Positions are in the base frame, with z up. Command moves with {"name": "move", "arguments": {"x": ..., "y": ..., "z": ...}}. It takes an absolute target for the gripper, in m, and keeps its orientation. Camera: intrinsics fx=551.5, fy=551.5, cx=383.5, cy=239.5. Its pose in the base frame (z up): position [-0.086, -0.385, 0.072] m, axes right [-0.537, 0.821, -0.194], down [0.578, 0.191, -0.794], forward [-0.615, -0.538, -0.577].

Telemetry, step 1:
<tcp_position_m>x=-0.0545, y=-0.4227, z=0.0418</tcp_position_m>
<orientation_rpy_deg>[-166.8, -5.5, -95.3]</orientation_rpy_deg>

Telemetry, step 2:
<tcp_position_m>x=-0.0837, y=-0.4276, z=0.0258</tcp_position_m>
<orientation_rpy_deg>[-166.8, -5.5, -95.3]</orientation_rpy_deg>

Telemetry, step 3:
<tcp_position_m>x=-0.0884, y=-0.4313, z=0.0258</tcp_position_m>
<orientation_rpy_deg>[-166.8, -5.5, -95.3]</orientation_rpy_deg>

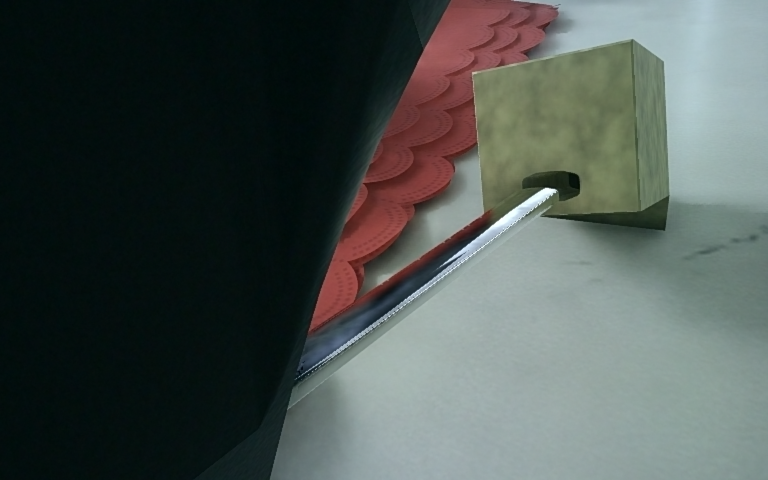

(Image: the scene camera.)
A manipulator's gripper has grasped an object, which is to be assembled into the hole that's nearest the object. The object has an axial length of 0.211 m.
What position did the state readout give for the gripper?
x=-0.0884, y=-0.4313, z=0.0258
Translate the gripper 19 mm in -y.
{"name": "move", "arguments": {"x": -0.0884, "y": -0.4503, "z": 0.0258}}
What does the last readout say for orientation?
[-166.8, -5.5, -95.3]
